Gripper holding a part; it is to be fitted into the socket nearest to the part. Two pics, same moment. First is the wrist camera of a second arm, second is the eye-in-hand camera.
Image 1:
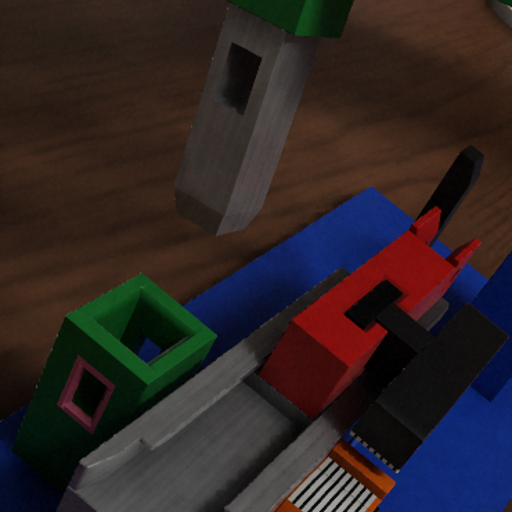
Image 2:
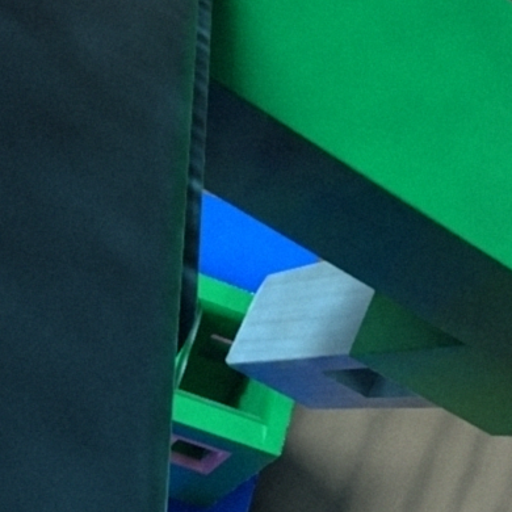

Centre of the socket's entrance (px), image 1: [144, 325]
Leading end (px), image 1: [210, 221]
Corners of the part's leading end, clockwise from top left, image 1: [172, 212], [205, 206], [247, 230], [215, 238]
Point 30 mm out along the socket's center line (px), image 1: [190, 231]
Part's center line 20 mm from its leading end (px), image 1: [238, 137]
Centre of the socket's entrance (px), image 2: [233, 361]
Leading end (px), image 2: [272, 344]
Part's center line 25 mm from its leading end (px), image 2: [357, 333]
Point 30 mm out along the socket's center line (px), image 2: [286, 302]
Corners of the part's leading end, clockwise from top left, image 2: [254, 289], [320, 326], [289, 399], [221, 363]
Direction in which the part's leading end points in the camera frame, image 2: [-0.49, 0.10, 0.86]
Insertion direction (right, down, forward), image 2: [-0.36, 0.34, 0.87]
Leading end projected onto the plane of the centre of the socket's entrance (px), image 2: [220, 398]
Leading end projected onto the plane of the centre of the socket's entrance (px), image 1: [165, 314]
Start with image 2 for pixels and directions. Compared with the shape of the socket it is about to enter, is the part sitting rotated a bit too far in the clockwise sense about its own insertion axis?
Yes
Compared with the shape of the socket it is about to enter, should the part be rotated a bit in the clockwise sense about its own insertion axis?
No
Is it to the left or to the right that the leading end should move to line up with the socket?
Right
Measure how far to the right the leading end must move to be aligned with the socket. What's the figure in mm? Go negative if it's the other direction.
2
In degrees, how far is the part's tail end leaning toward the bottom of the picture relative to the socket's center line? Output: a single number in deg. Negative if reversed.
13
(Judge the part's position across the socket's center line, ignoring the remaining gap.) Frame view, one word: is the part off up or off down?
down
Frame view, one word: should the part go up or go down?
up
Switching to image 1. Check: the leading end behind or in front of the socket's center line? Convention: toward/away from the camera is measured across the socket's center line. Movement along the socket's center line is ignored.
Behind
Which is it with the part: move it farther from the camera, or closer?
Move it closer to the camera, 6 mm.
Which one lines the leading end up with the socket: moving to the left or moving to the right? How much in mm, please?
3 mm left
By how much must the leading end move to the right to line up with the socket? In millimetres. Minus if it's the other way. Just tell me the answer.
-3
